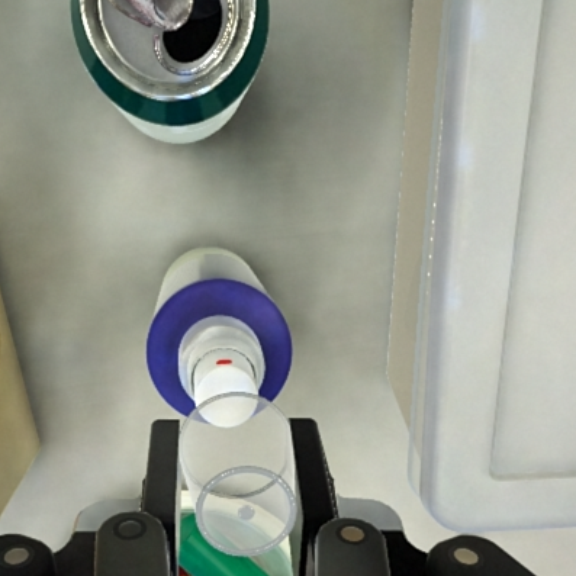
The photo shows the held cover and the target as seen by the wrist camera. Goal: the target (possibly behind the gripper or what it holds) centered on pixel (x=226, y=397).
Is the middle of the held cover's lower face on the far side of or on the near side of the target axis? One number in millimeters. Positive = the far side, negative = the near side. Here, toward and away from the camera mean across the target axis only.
0.3
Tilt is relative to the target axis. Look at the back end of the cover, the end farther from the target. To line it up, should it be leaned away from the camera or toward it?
Toward it
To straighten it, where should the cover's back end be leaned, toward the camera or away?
It should be leaned toward the camera.
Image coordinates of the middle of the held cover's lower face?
(235, 446)
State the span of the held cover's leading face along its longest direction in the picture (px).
116
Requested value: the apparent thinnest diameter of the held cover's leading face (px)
106
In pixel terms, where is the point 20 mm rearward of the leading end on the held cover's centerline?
(242, 486)
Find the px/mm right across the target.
3.6
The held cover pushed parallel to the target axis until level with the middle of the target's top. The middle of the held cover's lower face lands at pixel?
(227, 398)
